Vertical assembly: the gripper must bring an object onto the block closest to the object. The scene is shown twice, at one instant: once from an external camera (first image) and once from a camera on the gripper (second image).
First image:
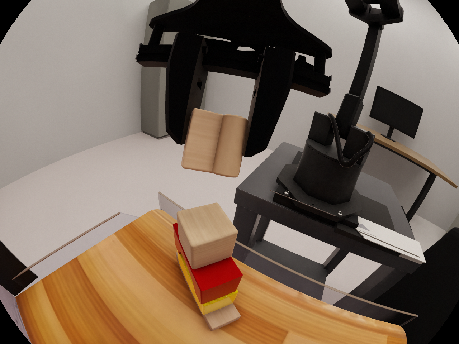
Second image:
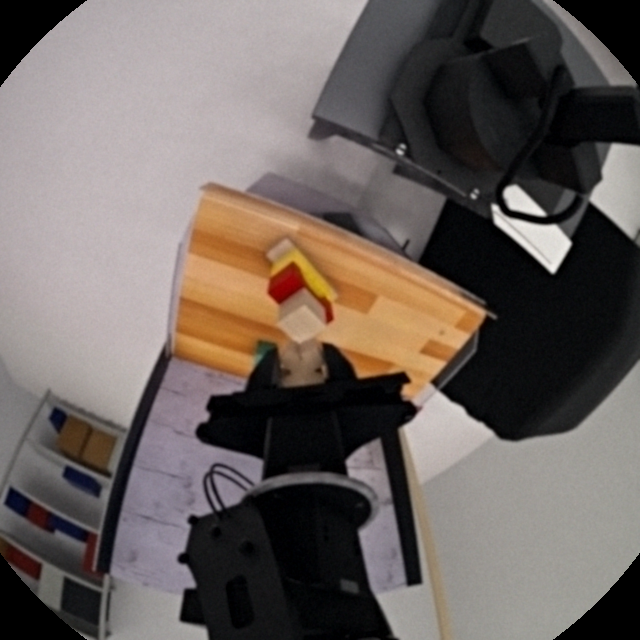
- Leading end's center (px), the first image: [210, 170]
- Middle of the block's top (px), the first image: [206, 220]
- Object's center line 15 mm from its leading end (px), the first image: [216, 140]
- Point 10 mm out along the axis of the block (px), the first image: [207, 208]
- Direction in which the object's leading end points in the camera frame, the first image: [-0.19, 0.98, 0.08]
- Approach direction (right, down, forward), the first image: [-0.14, 0.86, 0.50]
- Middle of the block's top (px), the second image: [301, 326]
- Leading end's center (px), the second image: [302, 357]
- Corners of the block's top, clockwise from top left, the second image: [275, 325], [304, 305], [327, 328], [299, 346]
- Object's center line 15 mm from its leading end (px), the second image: [302, 364]
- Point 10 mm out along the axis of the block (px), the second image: [302, 335]
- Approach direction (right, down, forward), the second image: [-0.06, -0.59, 0.80]
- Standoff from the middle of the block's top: 34.4 mm
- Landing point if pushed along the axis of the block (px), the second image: [301, 326]
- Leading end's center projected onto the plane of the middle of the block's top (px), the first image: [206, 220]
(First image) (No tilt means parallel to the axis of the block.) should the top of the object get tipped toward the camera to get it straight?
yes
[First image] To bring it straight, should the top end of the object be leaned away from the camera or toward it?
Lean it 25.2 degrees toward the camera.
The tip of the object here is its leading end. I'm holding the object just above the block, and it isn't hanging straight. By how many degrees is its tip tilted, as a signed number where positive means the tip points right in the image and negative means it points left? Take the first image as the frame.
-4.9°
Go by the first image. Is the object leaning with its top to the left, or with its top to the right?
Top to the right
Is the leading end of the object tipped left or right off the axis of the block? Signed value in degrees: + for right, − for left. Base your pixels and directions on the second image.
+0.5
